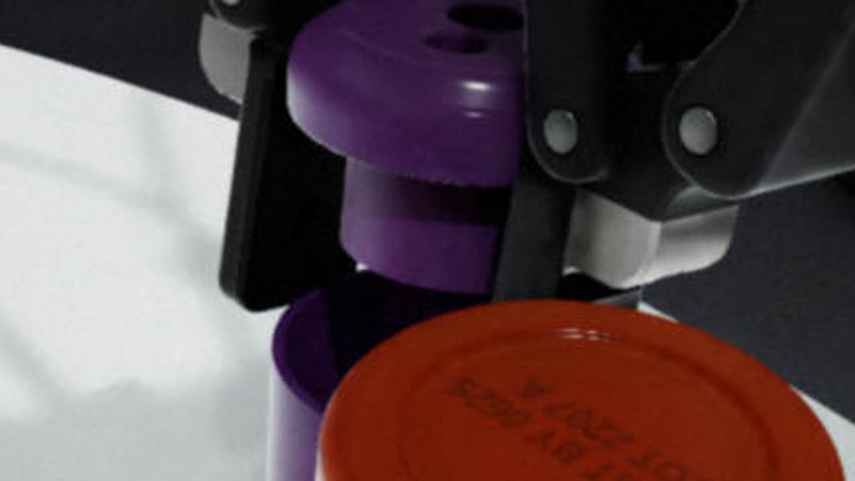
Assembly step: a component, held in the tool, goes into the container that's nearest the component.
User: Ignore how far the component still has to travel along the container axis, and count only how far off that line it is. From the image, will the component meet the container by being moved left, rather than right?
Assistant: Yes
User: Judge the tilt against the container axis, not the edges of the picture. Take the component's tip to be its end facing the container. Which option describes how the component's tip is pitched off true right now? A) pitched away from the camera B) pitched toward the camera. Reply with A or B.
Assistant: B
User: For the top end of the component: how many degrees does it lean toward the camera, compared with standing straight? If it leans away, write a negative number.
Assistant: -8°
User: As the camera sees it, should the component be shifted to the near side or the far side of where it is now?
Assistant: the near side
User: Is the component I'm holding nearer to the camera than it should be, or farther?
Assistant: It's farther than it should be.
